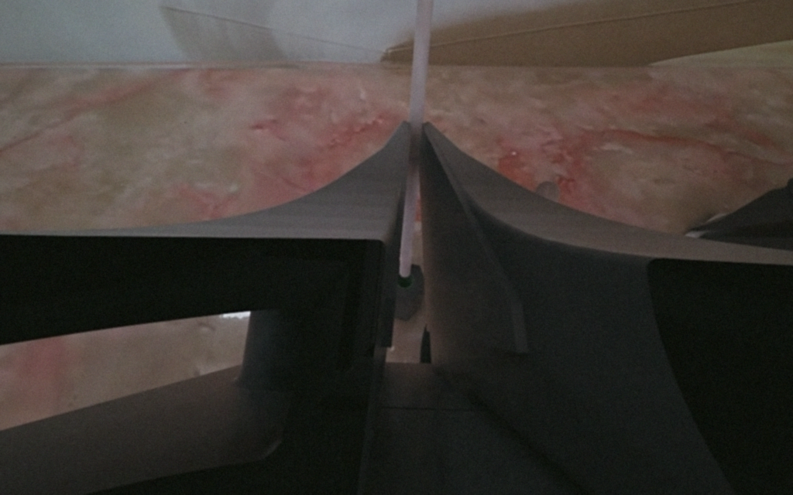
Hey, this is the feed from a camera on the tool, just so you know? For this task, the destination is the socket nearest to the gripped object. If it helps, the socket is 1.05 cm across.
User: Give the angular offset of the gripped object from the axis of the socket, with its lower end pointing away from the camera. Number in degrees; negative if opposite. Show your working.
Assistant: If it were straight, the gripped object would be seen about 25° from end-on
It's seen about 35° from end-on
Its top leans 35 - 25 = 10° farther from the camera, so its lower end points closer to the camera
Answer: -10
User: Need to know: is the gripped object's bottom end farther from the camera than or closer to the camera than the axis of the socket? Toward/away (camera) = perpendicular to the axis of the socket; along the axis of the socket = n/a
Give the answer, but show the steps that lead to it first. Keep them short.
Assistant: Lower end at [404, 274], socket at [404, 279]
Gap along the axis ≈ 11.2 mm
Pushed straight in, it lands at [403, 282]
Its miss has a component of 2.6 px closer to the camera
Scale that way ≈ 1.45 px/mm
Offset = 2.6 / 1.45 = 1.8 mm
Answer: Closer
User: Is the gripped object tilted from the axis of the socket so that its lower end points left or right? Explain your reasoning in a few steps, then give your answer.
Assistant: Lower end at [404, 274]
50 mm back along its center line: [409, 213]
If it were straight, that would be at [410, 228]
The difference has a component of 2.9 px left
At about 2.19 px/mm, that's 2.9 / 2.19 = 1.3 mm
Its top leans asin(1.3 / 50) = 1° that way, so its lower end points right
Answer: Right
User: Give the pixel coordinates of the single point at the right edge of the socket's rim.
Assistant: [412, 280]
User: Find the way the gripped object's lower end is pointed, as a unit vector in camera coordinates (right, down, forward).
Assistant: [-0.02, 0.64, 0.77]
